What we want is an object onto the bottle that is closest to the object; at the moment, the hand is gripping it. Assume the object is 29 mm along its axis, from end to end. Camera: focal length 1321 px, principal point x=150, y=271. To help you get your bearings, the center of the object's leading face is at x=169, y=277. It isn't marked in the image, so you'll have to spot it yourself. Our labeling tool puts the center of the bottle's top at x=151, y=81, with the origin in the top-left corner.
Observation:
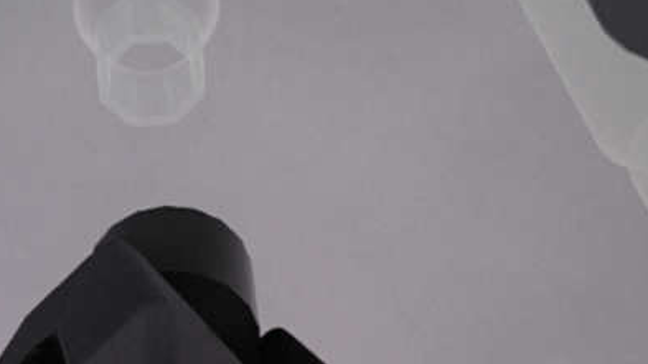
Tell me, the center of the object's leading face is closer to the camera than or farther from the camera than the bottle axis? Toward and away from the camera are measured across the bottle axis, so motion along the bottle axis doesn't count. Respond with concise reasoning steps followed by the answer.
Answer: Leading end at x=169, y=277, bottle at x=151, y=81
Gap along the axis ≈ 29.0 mm
Pushed straight on, it lands at x=159, y=135
Its miss has a component of 55.2 px farther from the camera
Scale that way ≈ 6.81 px/mm
Offset = 55.2 / 6.81 = 8.1 mm
So: Farther
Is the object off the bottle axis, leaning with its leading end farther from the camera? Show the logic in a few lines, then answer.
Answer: If it were straight, the object would be seen about 39° from end-on
It's seen about 33° from end-on
Its back end leans 39 - 33 = 6° closer to the camera, so its leading end points farther from the camera
So: Yes
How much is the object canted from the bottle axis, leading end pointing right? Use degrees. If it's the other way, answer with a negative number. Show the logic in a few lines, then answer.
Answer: Leading end at x=169, y=277
10 mm back along its center line: x=172, y=329
If it were straight, that would be at x=173, y=336
The difference has a component of 1.5 px left
At about 9.55 px/mm, that's 1.5 / 9.55 = 0.2 mm
Its back end leans asin(0.2 / 10) = 1° that way, so its leading end points right
So: 1
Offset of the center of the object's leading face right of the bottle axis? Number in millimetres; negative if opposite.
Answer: 0.5
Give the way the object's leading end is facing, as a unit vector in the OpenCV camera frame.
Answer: [-0.01, -0.54, 0.84]
